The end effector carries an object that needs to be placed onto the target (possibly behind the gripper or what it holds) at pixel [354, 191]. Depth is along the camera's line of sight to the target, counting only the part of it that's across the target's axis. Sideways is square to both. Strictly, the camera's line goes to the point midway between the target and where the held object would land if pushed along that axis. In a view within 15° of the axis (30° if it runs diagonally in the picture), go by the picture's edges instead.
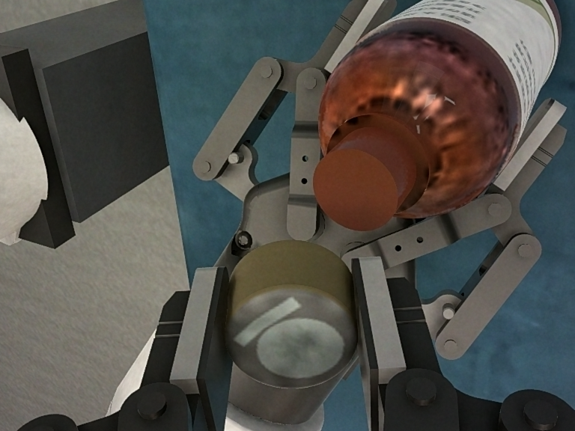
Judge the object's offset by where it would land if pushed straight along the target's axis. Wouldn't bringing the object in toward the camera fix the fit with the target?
Yes
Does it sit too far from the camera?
Yes.
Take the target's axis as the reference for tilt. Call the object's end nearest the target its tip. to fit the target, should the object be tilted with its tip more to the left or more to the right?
right
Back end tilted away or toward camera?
toward
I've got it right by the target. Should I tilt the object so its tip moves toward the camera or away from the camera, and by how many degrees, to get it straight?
Tip toward the camera, 15°
